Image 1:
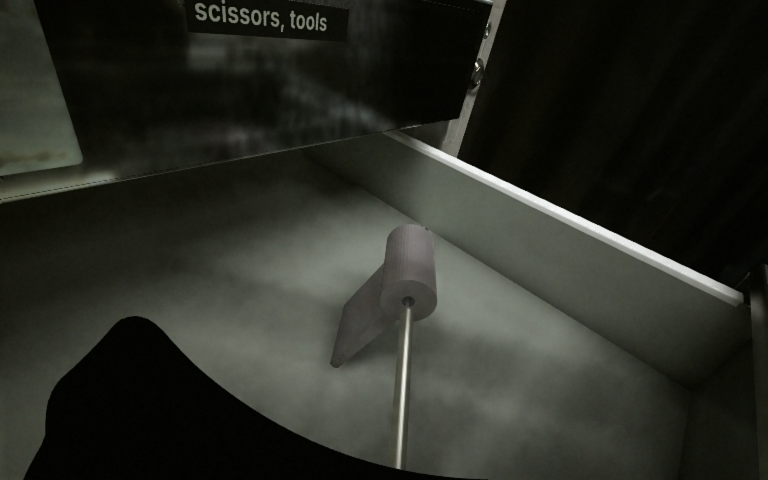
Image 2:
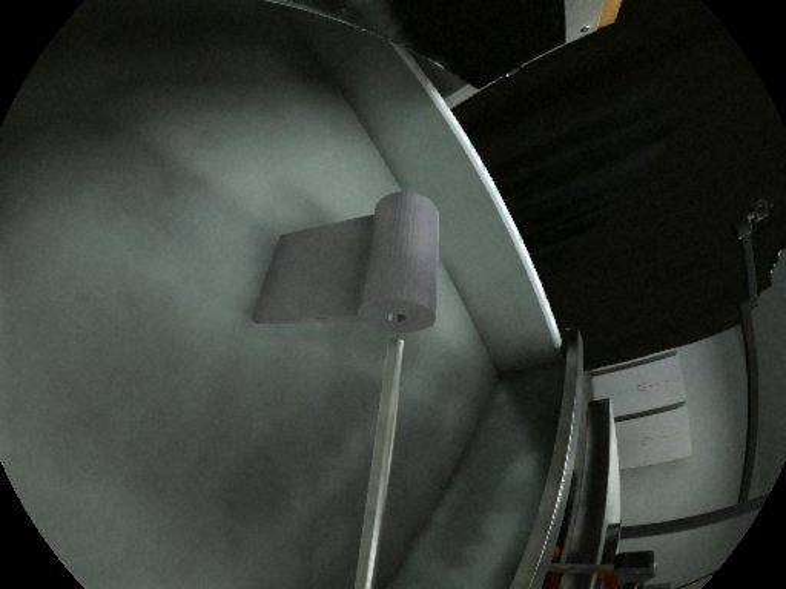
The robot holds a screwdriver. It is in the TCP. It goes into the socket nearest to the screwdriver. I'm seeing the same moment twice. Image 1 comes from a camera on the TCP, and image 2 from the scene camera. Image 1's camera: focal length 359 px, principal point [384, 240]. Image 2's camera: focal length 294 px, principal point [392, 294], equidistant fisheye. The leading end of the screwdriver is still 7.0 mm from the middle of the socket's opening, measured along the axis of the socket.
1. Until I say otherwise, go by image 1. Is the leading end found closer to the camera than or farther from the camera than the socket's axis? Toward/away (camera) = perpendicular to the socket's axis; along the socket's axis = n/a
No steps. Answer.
Closer
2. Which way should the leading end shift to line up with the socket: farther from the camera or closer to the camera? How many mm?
Farther, 2.0 mm
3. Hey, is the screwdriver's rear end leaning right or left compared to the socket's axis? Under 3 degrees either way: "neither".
neither
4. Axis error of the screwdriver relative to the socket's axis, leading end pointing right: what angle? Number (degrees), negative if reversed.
1
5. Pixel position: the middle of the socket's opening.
[408, 301]
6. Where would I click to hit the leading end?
[407, 311]
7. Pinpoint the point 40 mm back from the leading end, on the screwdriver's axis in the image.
[400, 416]
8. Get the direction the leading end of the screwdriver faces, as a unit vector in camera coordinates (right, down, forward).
[0.10, -0.57, 0.82]
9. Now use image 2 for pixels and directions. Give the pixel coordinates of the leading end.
[397, 339]
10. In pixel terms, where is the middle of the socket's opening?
[396, 317]
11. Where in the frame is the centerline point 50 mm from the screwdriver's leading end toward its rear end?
[372, 531]
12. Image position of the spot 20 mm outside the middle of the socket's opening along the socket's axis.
[389, 388]
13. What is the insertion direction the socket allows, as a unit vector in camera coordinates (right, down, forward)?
[0.09, -0.87, 0.48]
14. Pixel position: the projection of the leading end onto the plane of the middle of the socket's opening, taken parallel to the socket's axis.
[399, 315]
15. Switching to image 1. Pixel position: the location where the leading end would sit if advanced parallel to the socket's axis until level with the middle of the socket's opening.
[407, 297]
